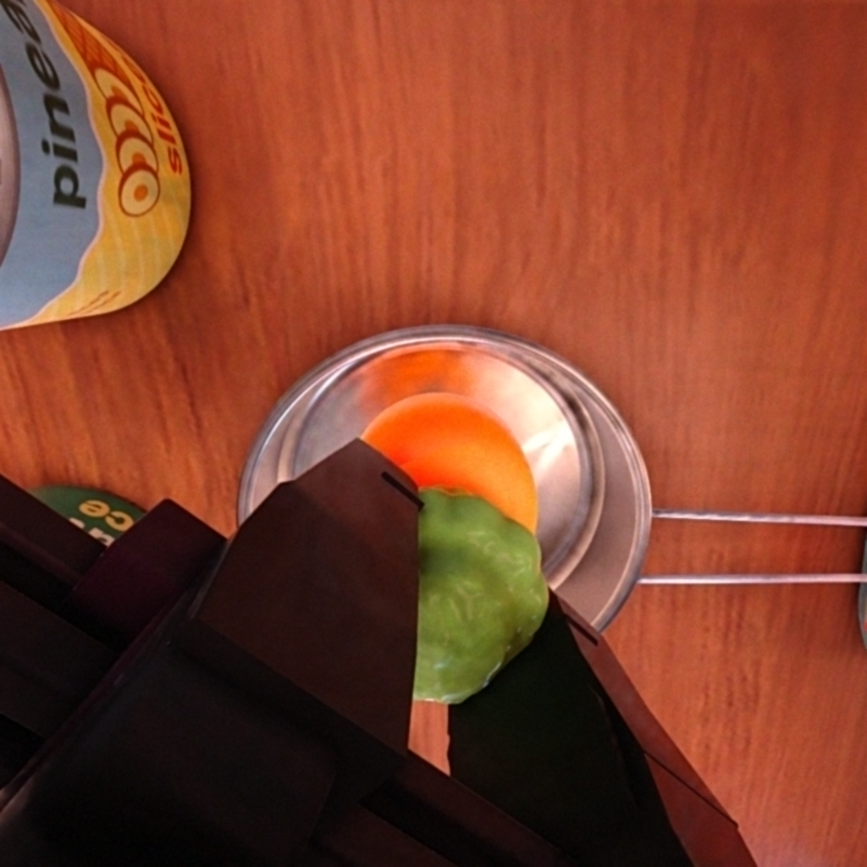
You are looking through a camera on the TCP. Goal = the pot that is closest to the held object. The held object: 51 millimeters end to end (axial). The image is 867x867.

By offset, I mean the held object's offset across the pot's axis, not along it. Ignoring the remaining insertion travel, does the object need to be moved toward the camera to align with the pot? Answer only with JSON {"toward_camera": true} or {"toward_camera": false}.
{"toward_camera": false}

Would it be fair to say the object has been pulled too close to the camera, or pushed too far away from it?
pulled
